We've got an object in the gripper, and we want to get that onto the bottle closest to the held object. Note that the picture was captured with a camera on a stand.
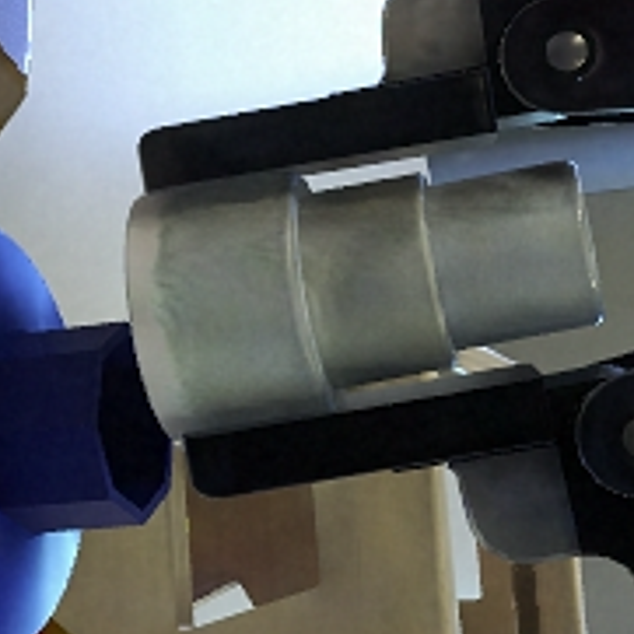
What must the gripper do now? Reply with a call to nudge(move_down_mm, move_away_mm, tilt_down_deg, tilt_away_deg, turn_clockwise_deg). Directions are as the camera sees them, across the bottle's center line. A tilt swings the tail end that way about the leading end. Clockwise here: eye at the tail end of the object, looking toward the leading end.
nudge(10.9, 2.3, 3, -9, 0)
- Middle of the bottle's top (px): (136, 422)
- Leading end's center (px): (160, 319)
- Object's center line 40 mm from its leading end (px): (525, 257)
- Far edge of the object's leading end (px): (189, 320)
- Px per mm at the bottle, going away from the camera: 3.7
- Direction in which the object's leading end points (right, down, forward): [-0.96, 0.18, 0.20]
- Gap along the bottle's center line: 5.2 mm
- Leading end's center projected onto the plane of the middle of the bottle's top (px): (117, 324)
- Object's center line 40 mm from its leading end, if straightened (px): (521, 275)
